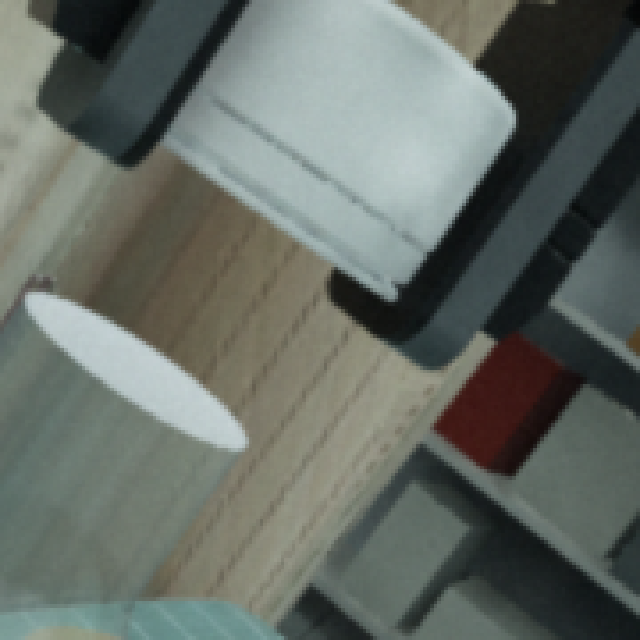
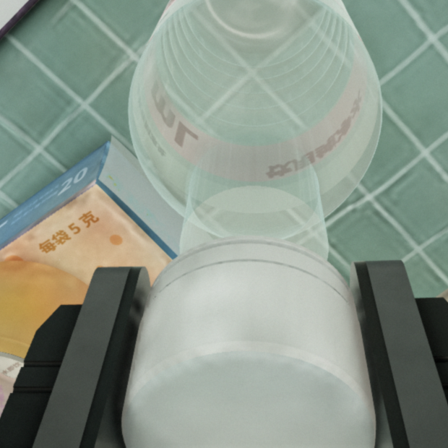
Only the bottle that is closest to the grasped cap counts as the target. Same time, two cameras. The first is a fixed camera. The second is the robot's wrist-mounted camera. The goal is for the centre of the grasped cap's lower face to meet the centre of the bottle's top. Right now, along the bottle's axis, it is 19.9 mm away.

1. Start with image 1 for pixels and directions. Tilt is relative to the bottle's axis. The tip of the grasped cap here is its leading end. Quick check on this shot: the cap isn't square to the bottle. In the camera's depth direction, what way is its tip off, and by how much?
Toward the camera, 3°

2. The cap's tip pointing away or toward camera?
toward

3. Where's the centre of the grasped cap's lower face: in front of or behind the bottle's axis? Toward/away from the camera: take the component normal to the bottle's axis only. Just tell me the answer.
In front
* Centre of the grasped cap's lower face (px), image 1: (261, 210)
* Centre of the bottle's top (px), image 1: (138, 369)
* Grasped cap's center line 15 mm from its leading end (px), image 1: (351, 78)
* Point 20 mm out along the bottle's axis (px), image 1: (254, 202)
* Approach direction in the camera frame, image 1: [-0.58, 0.80, 0.17]
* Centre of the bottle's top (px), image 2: (253, 250)
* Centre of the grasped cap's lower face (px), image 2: (250, 319)
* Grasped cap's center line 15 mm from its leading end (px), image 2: (248, 402)
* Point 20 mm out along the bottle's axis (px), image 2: (253, 328)
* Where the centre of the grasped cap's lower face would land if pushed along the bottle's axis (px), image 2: (251, 243)
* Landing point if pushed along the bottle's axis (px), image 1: (145, 377)

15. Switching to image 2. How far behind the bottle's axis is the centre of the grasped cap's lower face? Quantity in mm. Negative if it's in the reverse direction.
-1.6
